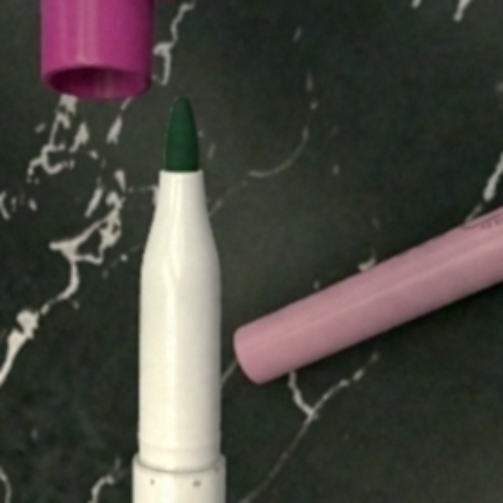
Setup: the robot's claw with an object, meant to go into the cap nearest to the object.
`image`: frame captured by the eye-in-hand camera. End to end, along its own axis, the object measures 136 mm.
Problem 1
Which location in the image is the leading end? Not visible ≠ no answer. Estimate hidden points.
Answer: (182, 96)
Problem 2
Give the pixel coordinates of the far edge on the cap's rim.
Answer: (98, 98)
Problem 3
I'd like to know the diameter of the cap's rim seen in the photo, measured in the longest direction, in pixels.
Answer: 95
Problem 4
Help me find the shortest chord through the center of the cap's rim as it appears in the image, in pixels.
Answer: 30
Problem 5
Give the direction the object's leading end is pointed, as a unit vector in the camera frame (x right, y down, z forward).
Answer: [0.01, -0.92, -0.39]
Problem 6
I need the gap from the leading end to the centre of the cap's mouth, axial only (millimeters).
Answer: 2.1
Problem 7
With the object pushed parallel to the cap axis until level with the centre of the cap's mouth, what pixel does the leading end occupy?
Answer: (182, 72)
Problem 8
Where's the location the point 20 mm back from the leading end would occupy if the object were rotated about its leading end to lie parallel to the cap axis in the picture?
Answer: (178, 309)
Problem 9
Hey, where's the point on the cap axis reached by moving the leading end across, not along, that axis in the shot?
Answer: (96, 105)
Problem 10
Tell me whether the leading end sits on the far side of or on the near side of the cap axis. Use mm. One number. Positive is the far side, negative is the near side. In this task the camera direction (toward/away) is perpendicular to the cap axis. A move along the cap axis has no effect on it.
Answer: -4.1
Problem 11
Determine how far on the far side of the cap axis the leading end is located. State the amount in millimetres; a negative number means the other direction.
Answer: -4.1
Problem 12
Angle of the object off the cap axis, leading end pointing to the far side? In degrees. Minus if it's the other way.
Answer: -19
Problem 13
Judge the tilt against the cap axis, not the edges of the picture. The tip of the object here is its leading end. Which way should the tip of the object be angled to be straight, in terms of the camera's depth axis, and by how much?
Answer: Away from the camera, 19°
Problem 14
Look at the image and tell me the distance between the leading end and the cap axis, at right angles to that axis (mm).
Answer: 9.2
